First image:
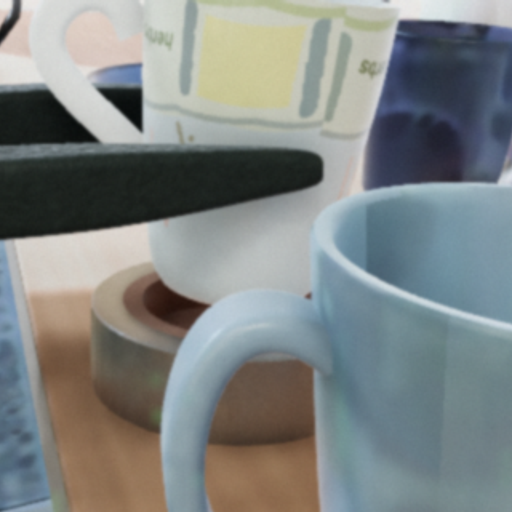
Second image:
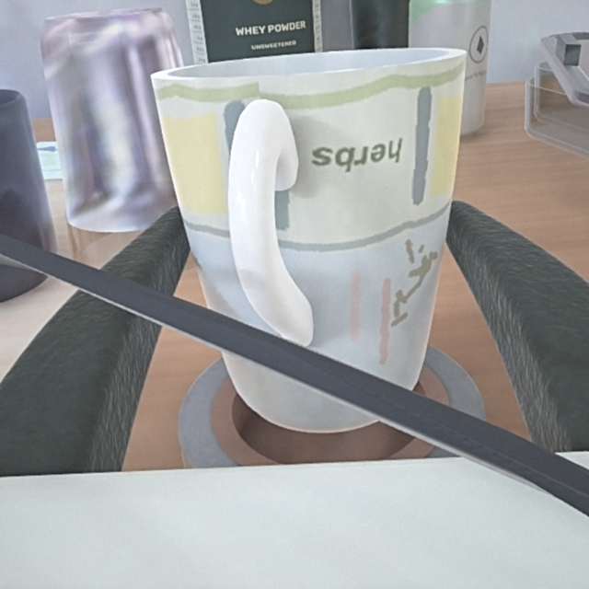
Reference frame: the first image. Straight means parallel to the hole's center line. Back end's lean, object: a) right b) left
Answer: a
